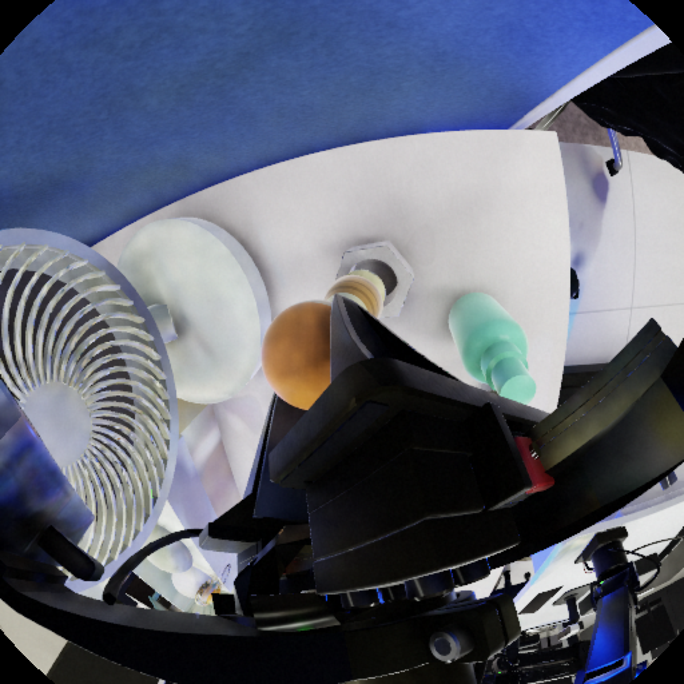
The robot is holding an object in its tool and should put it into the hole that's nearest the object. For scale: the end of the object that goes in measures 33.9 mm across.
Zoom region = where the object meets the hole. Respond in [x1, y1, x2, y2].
[260, 230, 450, 420]
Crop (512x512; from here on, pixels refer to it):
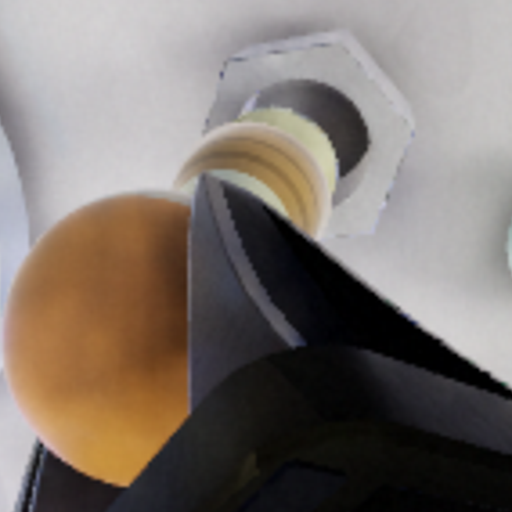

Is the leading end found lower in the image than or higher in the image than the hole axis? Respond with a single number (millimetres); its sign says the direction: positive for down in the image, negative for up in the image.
2.5

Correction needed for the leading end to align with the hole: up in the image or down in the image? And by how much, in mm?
up, 2.5 mm

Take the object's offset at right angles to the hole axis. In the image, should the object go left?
No

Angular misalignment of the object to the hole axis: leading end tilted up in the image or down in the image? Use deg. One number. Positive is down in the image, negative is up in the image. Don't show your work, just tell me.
-4

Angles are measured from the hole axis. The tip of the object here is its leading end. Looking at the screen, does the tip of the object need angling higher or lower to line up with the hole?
Lower

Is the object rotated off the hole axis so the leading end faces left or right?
right

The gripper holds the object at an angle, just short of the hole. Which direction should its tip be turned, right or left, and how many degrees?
Left, 6 degrees
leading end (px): x=274, y=168
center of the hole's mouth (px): x=301, y=147
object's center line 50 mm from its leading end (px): x=212, y=252
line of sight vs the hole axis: 14 degrees
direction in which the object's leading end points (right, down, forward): [0.29, -0.45, 0.85]
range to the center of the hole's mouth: 20.8 cm
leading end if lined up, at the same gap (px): x=295, y=158
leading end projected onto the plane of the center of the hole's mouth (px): x=281, y=156
